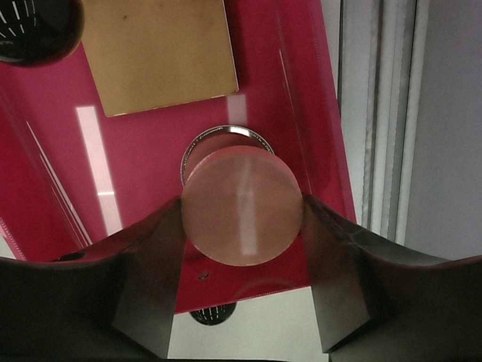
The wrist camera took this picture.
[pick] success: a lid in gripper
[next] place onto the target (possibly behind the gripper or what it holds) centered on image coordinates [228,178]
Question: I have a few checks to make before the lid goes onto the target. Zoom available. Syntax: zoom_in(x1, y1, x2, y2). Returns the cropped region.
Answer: zoom_in(130, 90, 350, 310)
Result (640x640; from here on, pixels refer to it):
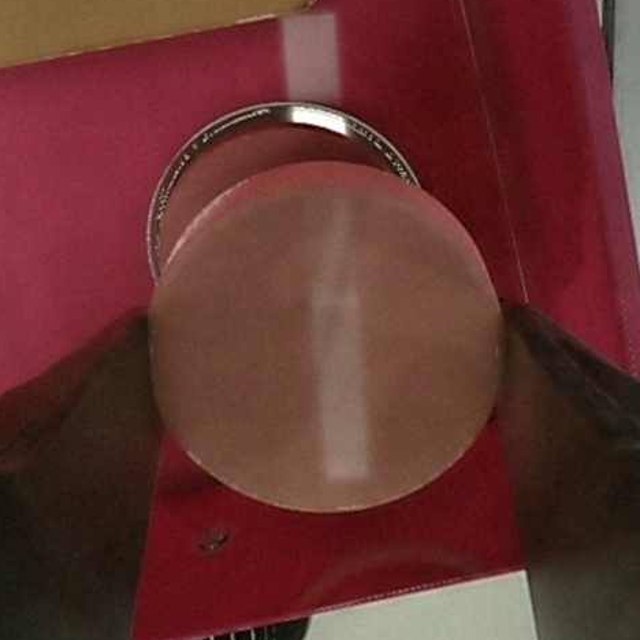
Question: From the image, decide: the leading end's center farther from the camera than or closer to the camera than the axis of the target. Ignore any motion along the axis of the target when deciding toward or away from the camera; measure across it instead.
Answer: farther
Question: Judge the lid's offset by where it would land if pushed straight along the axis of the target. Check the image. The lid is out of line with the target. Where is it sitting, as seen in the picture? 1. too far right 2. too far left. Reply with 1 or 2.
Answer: 1
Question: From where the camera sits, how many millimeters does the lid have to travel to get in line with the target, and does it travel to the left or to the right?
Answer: 7.5 mm, to the left
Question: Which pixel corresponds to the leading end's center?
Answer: (325, 325)
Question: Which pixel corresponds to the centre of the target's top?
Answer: (287, 256)
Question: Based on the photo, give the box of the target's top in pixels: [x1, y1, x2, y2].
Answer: [159, 128, 416, 371]
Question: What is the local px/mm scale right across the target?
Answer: 5.4
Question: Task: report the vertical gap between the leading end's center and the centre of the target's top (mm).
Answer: 21.5 mm
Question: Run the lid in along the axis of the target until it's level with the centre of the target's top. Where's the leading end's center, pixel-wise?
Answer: (326, 279)
